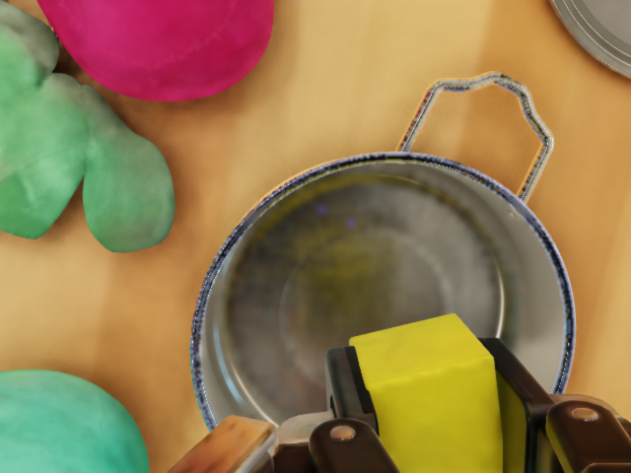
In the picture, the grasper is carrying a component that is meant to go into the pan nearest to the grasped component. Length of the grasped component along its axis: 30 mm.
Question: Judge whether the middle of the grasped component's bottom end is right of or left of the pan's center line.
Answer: right
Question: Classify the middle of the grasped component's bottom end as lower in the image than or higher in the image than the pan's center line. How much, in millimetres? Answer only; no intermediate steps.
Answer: lower, 6.2 mm
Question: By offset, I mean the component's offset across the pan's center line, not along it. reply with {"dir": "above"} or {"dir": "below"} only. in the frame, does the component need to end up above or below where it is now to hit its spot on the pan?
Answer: {"dir": "above"}
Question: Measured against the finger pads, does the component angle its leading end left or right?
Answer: left
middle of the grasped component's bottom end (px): (410, 378)
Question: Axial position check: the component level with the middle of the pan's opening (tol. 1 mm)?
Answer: no
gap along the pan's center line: 4.0 mm
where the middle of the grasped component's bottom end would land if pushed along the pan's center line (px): (406, 371)
